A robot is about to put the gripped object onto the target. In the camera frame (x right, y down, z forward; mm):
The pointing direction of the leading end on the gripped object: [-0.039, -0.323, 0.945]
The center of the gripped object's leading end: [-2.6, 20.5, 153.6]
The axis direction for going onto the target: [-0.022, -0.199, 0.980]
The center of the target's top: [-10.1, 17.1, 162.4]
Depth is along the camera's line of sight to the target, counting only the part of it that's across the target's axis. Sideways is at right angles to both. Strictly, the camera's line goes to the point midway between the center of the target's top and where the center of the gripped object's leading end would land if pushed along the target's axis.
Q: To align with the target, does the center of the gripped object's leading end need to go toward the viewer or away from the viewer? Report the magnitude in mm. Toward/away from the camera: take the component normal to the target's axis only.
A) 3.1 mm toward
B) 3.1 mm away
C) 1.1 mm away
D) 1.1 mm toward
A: D
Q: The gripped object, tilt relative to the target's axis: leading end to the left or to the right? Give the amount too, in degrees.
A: 1° left
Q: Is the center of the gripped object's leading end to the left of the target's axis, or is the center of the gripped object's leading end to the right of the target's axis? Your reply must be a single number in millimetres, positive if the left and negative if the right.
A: -7.4
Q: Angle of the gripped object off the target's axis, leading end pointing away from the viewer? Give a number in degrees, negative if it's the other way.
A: -7
